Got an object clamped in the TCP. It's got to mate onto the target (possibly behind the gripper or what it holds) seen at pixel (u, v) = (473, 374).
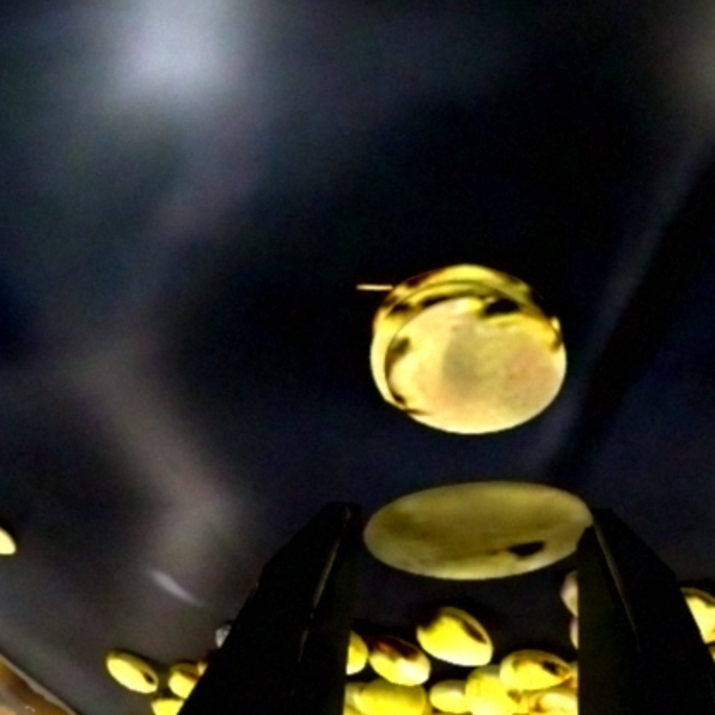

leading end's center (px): (477,525)
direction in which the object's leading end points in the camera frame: [-0.06, -0.80, 0.60]
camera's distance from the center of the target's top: 11.4 cm
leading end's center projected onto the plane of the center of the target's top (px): (475,373)
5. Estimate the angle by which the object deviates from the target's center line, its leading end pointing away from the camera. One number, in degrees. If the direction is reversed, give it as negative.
-12
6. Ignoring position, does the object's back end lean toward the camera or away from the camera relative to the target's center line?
away
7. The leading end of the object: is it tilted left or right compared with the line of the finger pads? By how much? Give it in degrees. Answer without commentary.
left, 6°
